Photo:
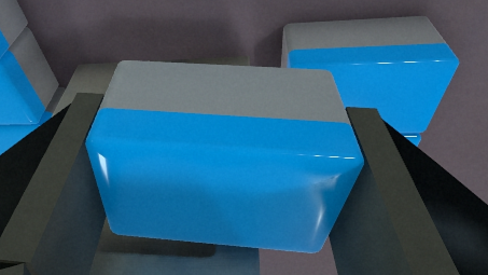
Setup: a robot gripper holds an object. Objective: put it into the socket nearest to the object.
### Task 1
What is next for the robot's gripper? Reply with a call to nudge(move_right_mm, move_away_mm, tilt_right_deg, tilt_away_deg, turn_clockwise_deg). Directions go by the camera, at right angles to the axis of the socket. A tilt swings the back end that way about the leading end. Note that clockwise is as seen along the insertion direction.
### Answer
nudge(-23.3, 12.3, -8, 0, 1)
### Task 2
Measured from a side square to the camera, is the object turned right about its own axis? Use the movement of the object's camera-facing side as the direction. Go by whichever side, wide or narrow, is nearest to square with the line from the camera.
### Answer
Yes
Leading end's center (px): [214, 197]
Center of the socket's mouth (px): [130, 204]
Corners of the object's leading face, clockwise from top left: [133, 152], [301, 165], [319, 256], [111, 236]
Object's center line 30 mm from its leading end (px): [219, 121]
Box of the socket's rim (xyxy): [31, 163, 219, 258]
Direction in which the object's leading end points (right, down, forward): [0.02, 0.78, 0.63]
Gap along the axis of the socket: 7.1 mm
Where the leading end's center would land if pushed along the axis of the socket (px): [216, 210]
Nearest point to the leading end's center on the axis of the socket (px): [124, 191]
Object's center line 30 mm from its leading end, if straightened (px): [201, 126]
